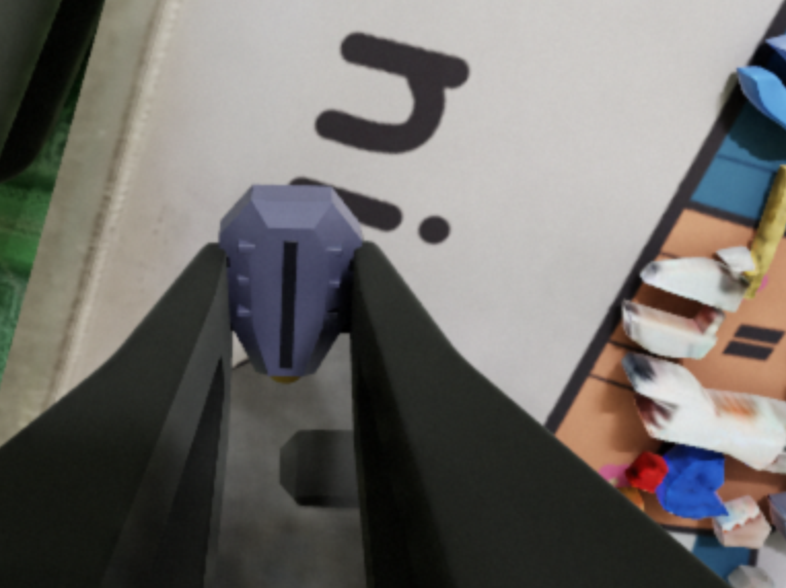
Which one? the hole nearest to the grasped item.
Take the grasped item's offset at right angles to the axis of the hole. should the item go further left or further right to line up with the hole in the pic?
further right
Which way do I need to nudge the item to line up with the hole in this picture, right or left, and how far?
Right, 10.8 mm
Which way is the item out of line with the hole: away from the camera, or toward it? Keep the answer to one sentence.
It is out of line toward the camera.
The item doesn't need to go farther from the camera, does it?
Yes, it does.
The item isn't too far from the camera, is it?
No, it isn't.
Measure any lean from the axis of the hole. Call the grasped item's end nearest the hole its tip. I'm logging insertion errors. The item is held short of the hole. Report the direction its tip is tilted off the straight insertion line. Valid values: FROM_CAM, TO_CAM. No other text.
FROM_CAM
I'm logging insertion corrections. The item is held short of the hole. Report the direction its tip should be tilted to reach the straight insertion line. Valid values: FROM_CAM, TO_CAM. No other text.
TO_CAM
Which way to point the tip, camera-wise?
Toward the camera.
